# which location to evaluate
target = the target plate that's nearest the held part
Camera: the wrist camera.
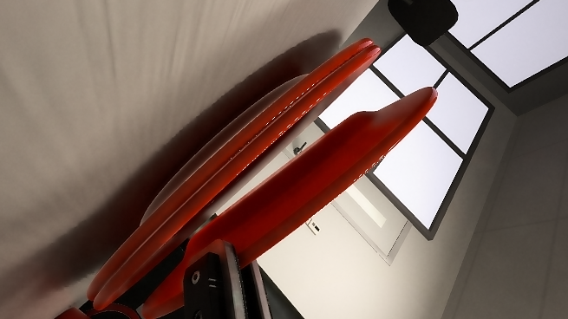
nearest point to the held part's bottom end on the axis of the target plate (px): [262, 185]
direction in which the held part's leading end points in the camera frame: [-0.60, -0.79, 0.13]
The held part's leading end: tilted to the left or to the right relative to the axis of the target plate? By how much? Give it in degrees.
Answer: right, 6°
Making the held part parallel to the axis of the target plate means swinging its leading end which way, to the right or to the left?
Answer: left
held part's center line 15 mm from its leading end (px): [284, 188]
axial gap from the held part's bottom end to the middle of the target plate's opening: 11.6 mm
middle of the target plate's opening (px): [252, 174]
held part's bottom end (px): [274, 173]
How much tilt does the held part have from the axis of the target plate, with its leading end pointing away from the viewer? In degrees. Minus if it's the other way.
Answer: 0
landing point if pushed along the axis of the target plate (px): [264, 163]
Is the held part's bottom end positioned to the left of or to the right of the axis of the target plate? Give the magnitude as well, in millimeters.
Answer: right, 13.3 mm
